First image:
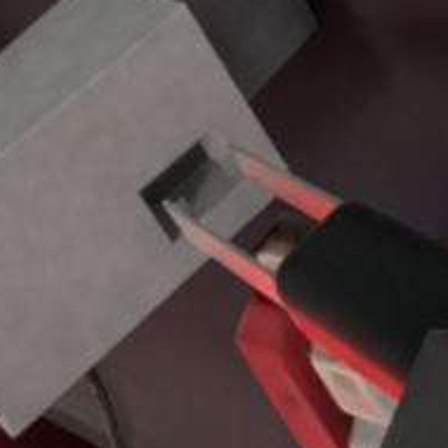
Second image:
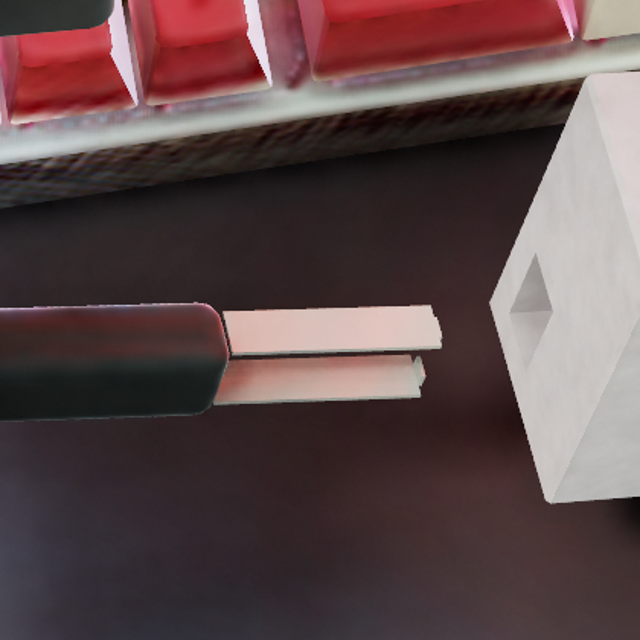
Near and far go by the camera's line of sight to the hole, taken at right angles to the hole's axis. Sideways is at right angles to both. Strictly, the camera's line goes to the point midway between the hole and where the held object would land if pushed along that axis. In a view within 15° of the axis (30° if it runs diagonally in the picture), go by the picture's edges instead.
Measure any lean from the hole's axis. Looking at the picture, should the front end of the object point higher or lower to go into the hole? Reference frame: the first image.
lower
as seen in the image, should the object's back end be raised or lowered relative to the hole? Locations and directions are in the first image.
it should be raised.
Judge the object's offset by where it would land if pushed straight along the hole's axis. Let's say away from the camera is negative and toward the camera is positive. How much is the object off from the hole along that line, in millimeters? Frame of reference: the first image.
+7.2 mm
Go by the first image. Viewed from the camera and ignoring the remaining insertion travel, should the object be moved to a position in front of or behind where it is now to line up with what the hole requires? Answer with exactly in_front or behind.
behind
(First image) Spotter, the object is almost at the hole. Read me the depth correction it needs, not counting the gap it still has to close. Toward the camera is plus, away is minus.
-7.2 mm
